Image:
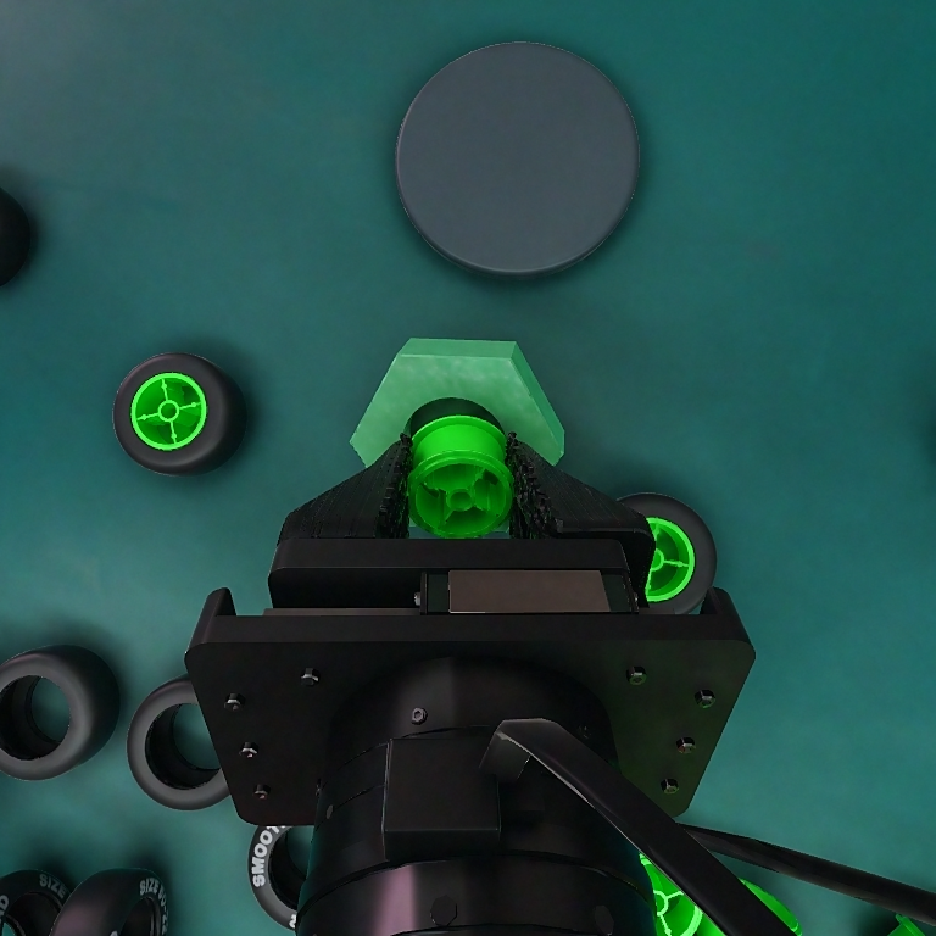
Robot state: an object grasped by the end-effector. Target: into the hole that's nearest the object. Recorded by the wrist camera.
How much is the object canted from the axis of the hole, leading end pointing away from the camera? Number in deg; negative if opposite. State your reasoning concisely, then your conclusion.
Leading end at [458, 457]
20 mm back along its center line: [460, 496]
If it were straight, that would be at [448, 485]
The difference has a component of 7.6 px away from the camera
At about 2.94 px/mm, that's 7.6 / 2.94 = 2.6 mm
Its rear end leans asin(2.6 / 20) = 7° that way, so its leading end points towards the camera
=> -7
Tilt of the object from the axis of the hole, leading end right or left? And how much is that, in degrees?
left, 13°
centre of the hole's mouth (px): [454, 448]
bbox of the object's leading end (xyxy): [405, 413, 510, 498]
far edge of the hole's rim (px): [437, 492]
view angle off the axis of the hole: 25°
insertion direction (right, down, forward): [0.14, -0.42, 0.90]
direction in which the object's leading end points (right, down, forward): [-0.04, -0.60, 0.80]
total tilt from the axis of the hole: 15°
